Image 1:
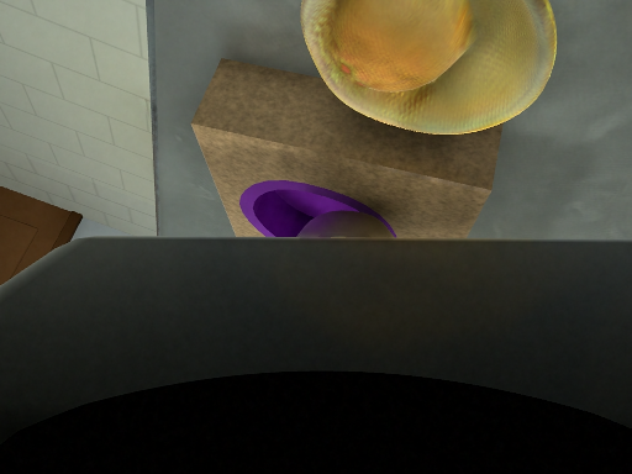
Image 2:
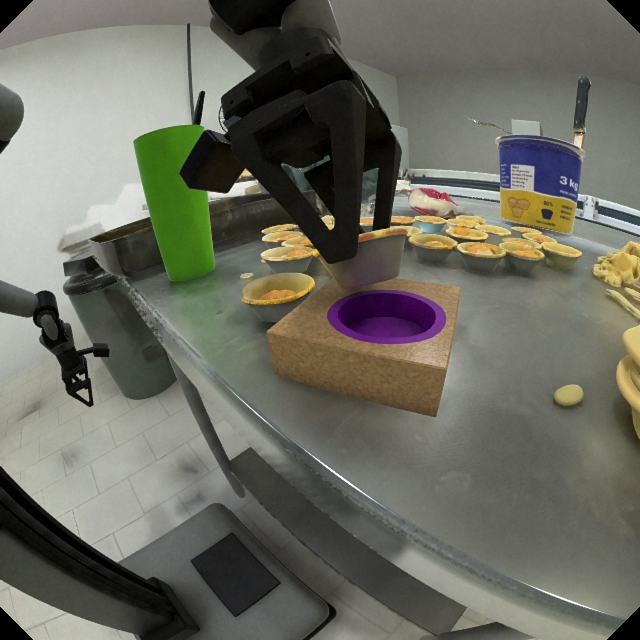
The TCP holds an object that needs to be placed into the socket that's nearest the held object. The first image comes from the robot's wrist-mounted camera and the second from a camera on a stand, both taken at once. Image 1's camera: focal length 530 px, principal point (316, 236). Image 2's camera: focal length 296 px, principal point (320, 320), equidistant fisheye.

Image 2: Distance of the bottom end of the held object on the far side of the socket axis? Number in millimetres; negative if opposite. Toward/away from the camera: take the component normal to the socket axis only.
+15.7

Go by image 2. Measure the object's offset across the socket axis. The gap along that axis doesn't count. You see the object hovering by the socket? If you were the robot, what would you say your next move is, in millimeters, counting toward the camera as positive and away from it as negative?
+15.7 mm

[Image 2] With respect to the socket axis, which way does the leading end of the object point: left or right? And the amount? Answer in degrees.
right, 14 degrees

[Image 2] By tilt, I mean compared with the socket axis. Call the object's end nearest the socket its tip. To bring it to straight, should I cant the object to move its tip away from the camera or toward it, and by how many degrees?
Tip away from the camera, 20°

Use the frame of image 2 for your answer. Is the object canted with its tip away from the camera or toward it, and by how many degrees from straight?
Tip toward the camera, 20°

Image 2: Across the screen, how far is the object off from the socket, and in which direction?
8.4 mm to the left

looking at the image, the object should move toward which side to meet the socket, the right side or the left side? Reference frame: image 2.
the right side
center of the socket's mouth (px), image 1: (316, 227)
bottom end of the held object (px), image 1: (344, 243)
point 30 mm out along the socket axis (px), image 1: (291, 304)
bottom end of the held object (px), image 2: (371, 283)
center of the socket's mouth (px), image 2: (387, 312)
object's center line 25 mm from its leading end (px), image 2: (359, 238)
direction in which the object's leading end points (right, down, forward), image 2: [0.25, 0.96, 0.09]
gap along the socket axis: 9.1 mm
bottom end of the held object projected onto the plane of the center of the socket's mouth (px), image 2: (371, 299)
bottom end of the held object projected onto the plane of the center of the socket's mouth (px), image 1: (351, 219)

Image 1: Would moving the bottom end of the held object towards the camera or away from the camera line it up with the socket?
away

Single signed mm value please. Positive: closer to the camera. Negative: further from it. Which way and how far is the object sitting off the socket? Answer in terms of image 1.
14.2
